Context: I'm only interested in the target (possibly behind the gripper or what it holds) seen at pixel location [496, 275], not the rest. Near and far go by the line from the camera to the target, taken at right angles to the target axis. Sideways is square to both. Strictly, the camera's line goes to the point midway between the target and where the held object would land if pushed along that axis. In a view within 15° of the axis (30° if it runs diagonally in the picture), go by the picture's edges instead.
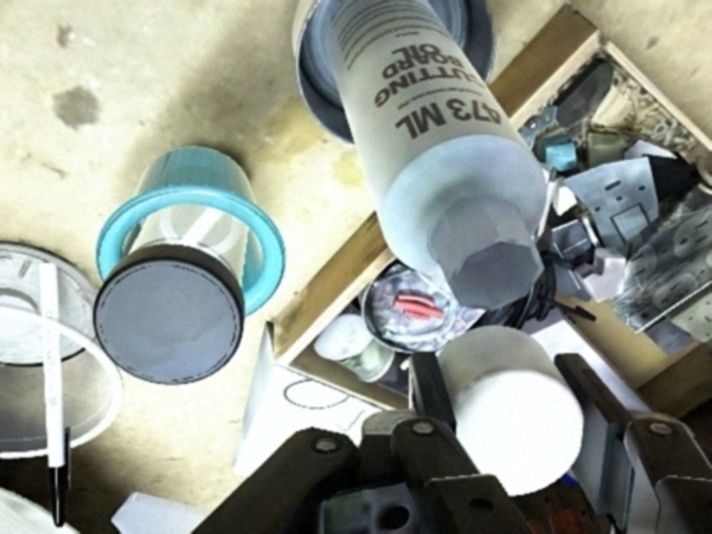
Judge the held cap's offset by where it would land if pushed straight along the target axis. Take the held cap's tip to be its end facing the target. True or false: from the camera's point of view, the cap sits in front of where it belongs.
False
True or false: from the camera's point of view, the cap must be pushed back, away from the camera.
False
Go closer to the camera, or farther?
Closer.
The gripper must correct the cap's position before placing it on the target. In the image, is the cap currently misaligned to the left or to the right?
To the left
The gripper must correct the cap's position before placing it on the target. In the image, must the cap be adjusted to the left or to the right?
To the right
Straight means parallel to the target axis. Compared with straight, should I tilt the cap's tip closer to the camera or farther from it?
Closer to the camera.
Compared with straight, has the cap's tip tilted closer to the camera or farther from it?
Farther from the camera.
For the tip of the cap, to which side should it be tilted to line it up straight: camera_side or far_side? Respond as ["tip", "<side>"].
["tip", "camera_side"]
